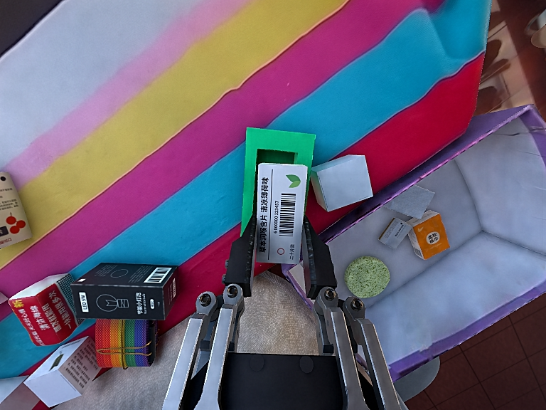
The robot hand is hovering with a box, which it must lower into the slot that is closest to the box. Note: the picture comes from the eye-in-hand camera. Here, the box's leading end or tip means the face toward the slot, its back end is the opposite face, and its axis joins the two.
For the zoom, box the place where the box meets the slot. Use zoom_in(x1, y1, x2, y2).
zoom_in(190, 120, 360, 290)
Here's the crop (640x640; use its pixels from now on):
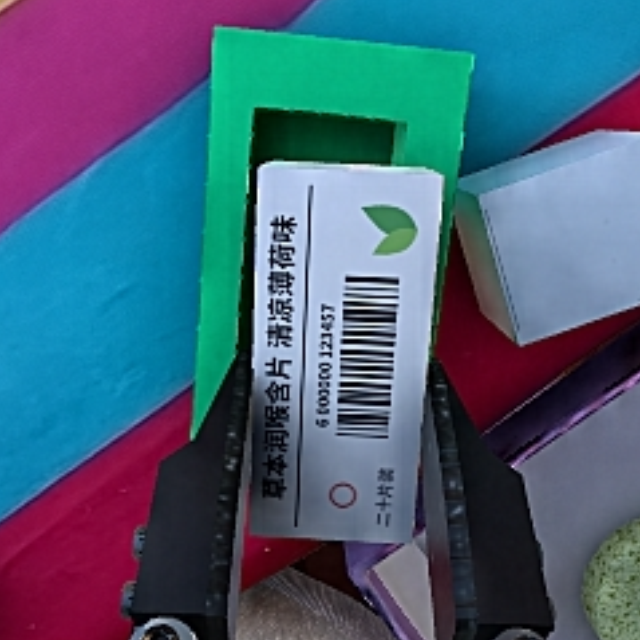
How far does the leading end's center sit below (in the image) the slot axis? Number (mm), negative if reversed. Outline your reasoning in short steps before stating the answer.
Leading end at (339, 331), slot at (315, 280)
Gap along the axis ≈ 8.6 mm
Pushed straight in, it lands at (335, 322)
Its miss has a component of 41.6 px down in the image
Scale that way ≈ 4.21 px/mm
Offset = 41.6 / 4.21 = 9.9 mm
So: 9.9
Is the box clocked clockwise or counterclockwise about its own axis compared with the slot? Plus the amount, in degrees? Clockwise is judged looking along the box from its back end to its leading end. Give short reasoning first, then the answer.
Across its leading end, its midline runs from (264, 328) to (414, 335)
Matched to the slot, that would run from (265, 324) to (413, 339)
So it's rolled about 3° counterclockwise
So: 3° counterclockwise
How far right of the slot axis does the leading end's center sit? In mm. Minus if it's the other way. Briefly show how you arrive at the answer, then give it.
Leading end at (339, 331), slot at (315, 280)
Gap along the axis ≈ 8.6 mm
Pushed straight in, it lands at (335, 322)
Its miss has a component of 20.7 px right
Scale that way ≈ 4.29 px/mm
Offset = 20.7 / 4.29 = 4.8 mm
So: 4.8
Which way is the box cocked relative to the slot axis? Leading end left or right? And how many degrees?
5° right
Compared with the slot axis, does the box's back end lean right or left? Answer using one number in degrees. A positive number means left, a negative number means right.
5
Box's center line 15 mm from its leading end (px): (339, 350)
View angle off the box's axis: 15°
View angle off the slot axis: 12°
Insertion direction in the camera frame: [-0.06, -0.25, 0.97]
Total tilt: 5°
